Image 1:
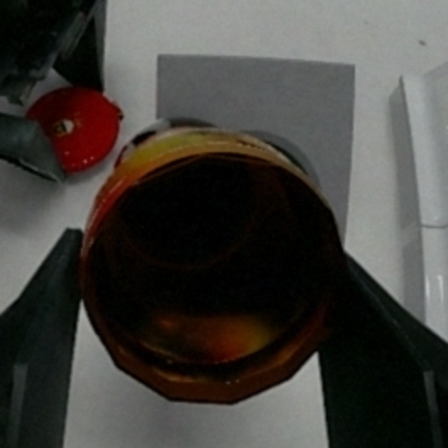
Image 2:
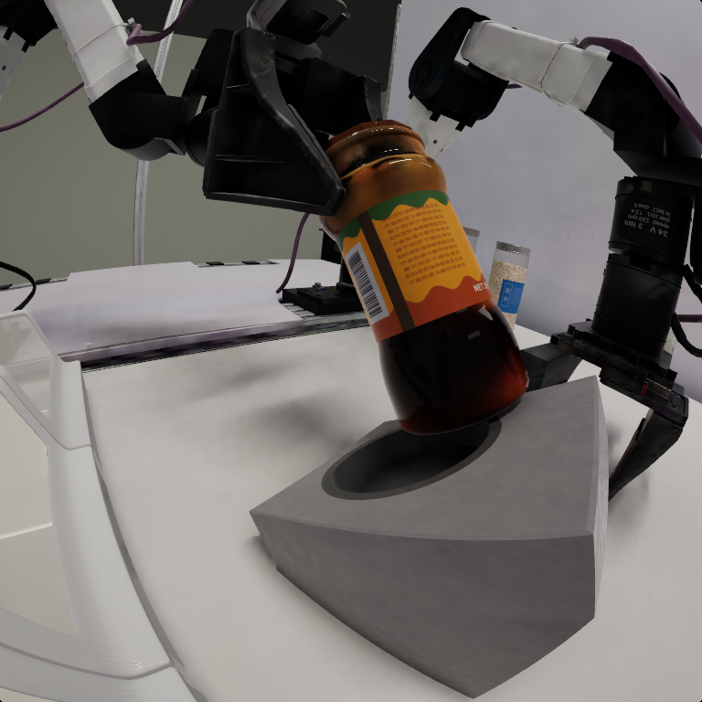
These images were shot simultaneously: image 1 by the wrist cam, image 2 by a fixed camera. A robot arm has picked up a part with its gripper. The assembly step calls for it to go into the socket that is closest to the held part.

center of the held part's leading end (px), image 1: (179, 182)
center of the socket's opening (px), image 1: (250, 207)
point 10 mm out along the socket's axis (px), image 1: (254, 211)
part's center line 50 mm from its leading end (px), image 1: (188, 204)
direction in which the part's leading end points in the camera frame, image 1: [-0.05, -0.27, 0.96]
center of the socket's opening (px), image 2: (409, 449)
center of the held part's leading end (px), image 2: (466, 408)
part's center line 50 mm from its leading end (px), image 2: (430, 310)
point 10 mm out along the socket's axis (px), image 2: (401, 427)
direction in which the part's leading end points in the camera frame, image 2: [0.36, 0.93, -0.02]
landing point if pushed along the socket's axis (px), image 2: (467, 411)
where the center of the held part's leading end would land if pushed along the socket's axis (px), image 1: (179, 181)
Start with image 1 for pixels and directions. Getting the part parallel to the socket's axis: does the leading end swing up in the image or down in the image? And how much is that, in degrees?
down, 1°
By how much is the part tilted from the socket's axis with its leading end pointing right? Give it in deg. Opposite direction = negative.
0
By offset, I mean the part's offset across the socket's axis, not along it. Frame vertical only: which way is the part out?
Toward the top
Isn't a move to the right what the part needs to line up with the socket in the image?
Yes
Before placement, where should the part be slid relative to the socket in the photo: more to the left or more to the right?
It should be slid more to the right.
